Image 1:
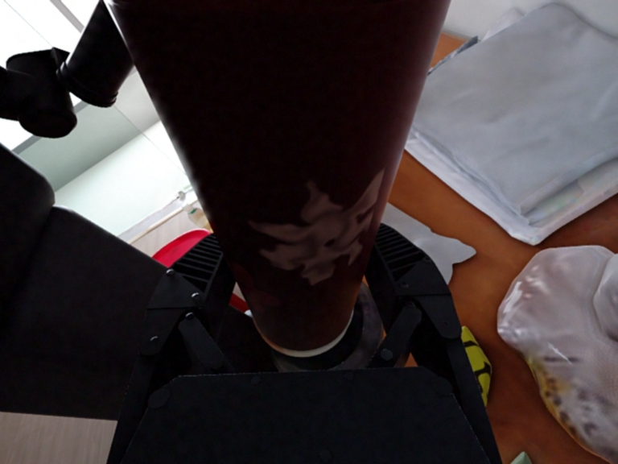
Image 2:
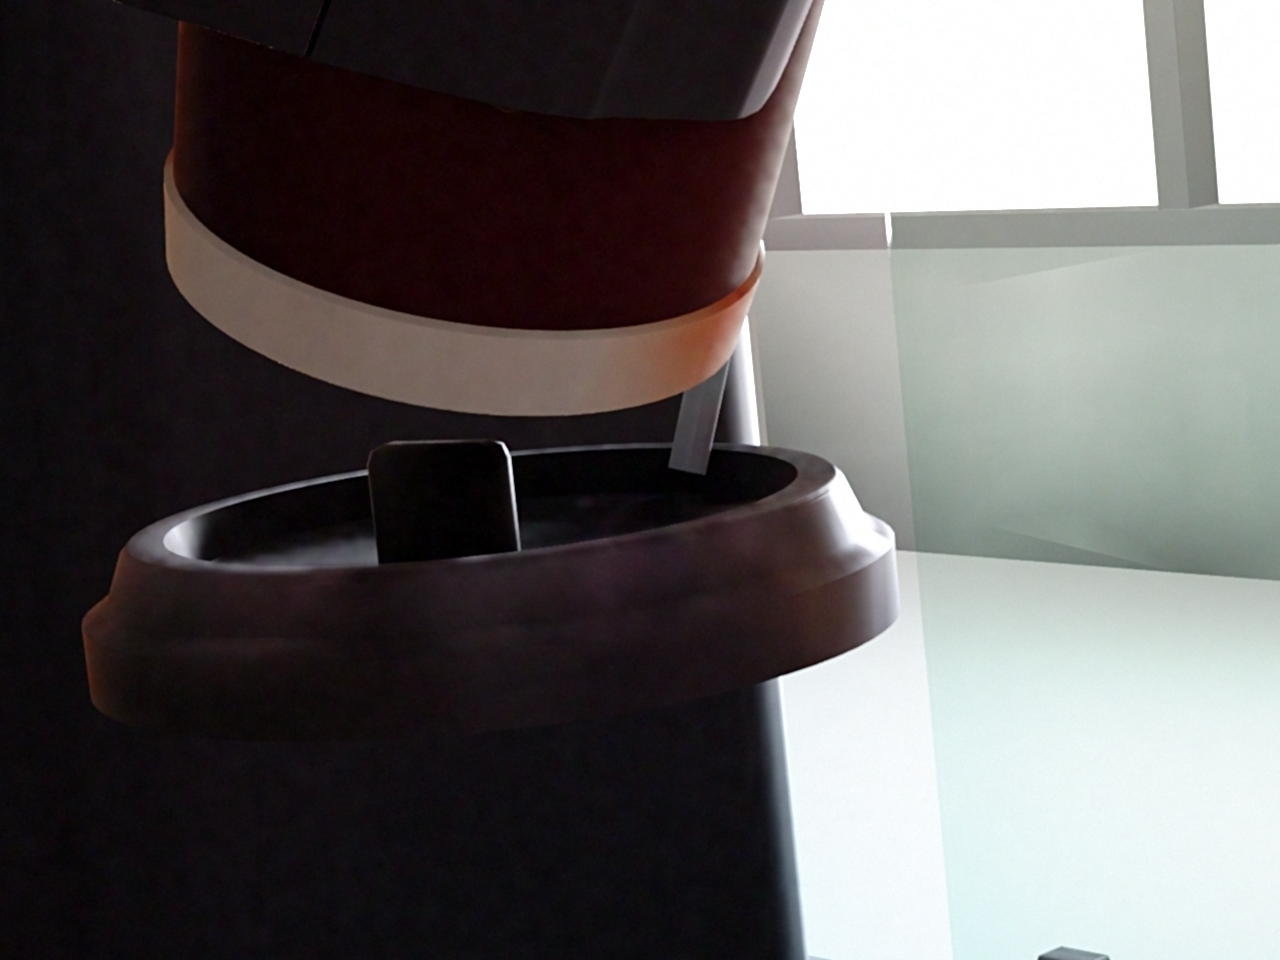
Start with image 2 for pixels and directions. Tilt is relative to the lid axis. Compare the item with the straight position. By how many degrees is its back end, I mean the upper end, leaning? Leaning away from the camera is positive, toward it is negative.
-20°
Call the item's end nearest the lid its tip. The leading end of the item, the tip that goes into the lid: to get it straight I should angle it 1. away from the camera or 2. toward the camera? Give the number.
2
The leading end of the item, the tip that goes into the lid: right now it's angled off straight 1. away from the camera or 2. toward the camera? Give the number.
1
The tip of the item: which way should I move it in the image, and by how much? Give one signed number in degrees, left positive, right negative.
-14°
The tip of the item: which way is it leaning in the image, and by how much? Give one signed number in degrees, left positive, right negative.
14°
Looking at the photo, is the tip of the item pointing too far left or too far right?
It's pointing too far left.
